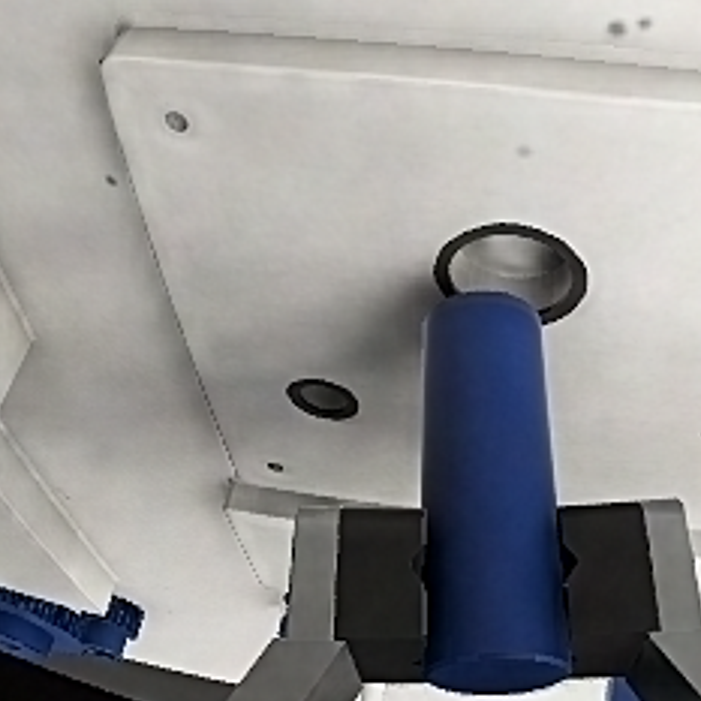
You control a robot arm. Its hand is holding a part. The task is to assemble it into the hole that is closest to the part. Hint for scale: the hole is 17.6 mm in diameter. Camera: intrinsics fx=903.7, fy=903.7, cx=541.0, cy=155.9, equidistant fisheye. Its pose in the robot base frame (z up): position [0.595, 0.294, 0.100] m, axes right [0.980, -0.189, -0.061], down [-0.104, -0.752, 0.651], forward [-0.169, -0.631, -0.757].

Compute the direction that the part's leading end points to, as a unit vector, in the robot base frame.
[-0.12, 0.04, -0.99]
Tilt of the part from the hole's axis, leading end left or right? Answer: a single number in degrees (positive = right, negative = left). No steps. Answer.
-7
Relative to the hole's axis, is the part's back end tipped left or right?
right
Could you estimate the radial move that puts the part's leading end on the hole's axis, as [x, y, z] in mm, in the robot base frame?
[3.6, 1.1, 0.0]
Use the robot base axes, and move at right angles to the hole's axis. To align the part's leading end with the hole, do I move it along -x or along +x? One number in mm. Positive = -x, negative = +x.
-3.6
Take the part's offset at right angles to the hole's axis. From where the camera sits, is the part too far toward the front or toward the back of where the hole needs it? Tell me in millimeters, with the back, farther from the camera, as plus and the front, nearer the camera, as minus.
+2.2 mm
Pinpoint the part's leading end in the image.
[482, 325]
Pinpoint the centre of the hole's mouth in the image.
[510, 278]
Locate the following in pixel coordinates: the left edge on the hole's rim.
[448, 270]
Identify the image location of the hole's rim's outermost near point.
[516, 235]
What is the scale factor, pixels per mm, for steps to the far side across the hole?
4.6
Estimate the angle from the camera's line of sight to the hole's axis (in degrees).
49
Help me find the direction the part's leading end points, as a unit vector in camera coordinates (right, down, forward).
[-0.07, -0.66, 0.75]
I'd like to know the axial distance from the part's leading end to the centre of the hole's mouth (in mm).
7.3
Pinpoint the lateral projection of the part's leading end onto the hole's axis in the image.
[505, 318]
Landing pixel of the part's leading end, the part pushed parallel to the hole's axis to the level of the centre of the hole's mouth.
[487, 285]
